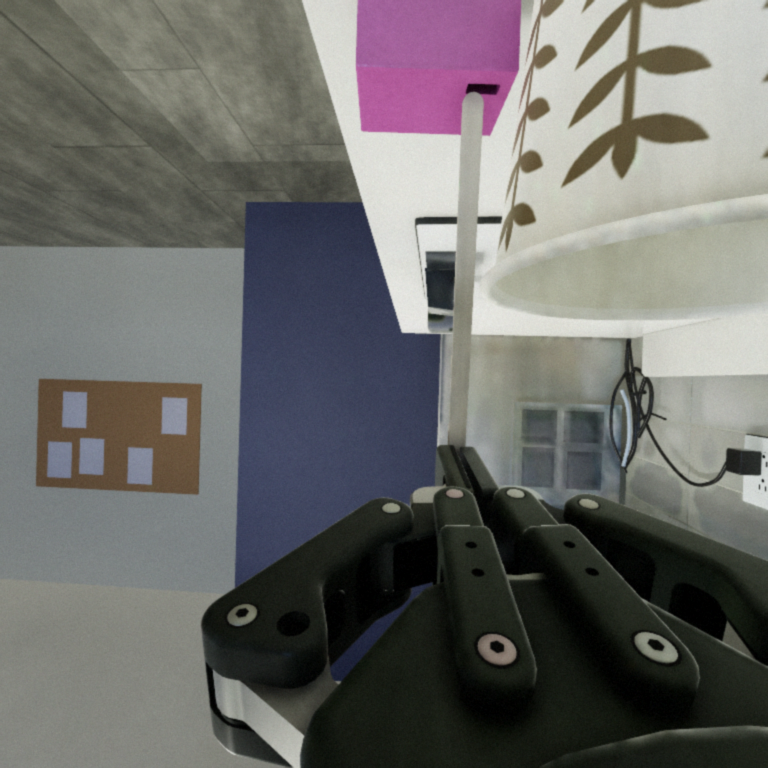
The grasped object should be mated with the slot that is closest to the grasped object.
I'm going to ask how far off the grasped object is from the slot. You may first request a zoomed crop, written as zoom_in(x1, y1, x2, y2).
zoom_in(410, 60, 550, 200)
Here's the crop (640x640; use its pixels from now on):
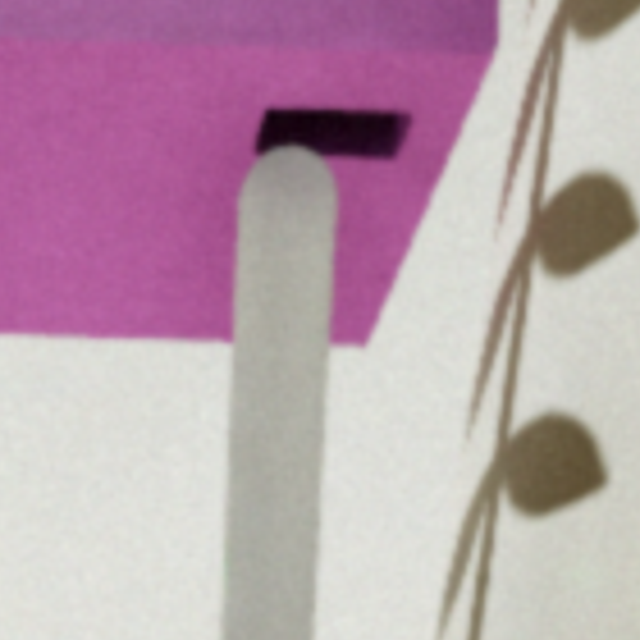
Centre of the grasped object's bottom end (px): [290, 148]
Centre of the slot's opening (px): [332, 133]
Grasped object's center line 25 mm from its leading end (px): [270, 543]
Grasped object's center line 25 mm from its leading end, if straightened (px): [278, 513]
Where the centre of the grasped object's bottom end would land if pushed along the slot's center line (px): [291, 128]
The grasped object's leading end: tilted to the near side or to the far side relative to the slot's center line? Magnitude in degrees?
Near side, 14.0 degrees
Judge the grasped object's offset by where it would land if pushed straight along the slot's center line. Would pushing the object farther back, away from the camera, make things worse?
No
